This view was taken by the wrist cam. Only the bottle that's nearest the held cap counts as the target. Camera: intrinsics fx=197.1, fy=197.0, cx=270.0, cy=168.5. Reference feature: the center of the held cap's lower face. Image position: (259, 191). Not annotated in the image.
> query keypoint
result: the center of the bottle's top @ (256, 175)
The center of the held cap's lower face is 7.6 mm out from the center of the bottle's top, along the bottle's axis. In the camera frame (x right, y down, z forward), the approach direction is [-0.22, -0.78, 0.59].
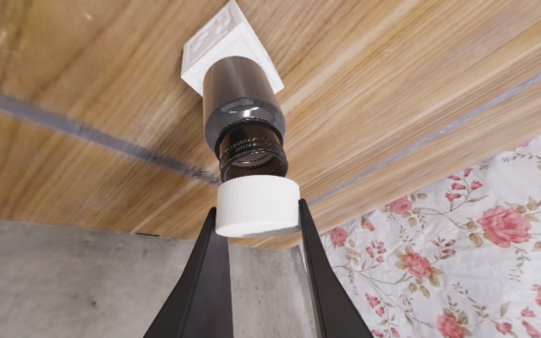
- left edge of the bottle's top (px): (221, 183)
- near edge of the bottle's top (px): (251, 152)
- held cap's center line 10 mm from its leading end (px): (259, 212)
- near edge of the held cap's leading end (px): (253, 174)
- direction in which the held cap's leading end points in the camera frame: [-0.05, -0.90, 0.44]
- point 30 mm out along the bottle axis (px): (269, 236)
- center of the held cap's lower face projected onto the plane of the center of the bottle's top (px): (256, 178)
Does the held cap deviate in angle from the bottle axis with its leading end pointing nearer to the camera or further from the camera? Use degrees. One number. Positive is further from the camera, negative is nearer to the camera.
-10.6
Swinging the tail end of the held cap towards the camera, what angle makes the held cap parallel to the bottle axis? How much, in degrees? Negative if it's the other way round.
10.6
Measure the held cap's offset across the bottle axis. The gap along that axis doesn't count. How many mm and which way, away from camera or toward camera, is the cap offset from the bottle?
2.2 mm away from the camera.
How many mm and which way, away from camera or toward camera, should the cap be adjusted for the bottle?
2.2 mm toward the camera.
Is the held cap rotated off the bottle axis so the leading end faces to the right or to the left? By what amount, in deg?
10.5° right
